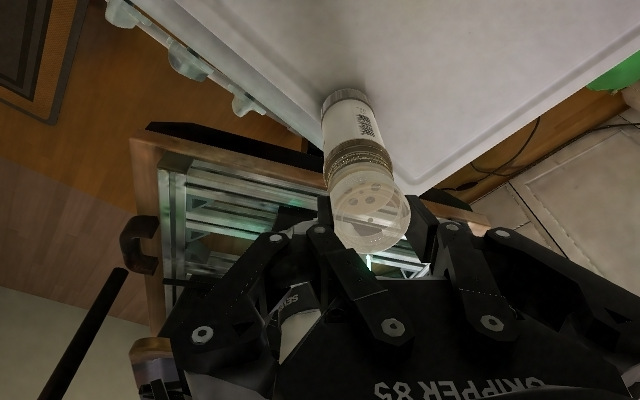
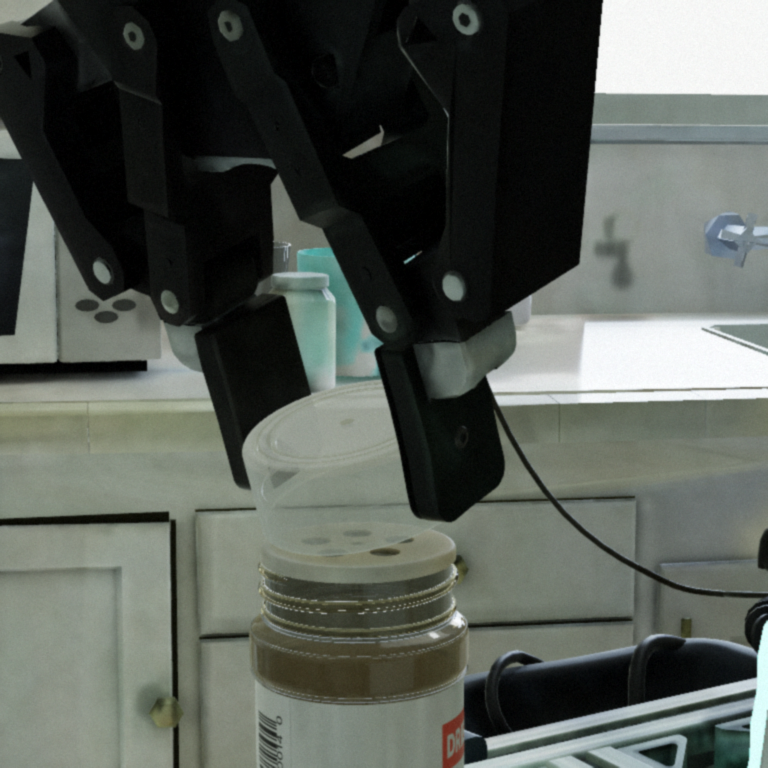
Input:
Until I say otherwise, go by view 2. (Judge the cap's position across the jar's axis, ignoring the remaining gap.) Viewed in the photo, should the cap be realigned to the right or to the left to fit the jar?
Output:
Left
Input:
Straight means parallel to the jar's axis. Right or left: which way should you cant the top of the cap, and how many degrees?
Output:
Right, 12 degrees
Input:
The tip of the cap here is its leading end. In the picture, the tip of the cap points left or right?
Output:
right
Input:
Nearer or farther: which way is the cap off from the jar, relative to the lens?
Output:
Farther
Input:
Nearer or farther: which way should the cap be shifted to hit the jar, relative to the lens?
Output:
Nearer
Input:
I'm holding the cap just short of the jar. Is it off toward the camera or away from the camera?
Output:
It's off away from the camera.
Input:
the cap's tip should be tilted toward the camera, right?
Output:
yes
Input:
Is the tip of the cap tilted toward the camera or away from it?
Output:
away
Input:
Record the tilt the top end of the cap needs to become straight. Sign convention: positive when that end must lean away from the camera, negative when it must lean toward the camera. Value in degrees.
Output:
13°
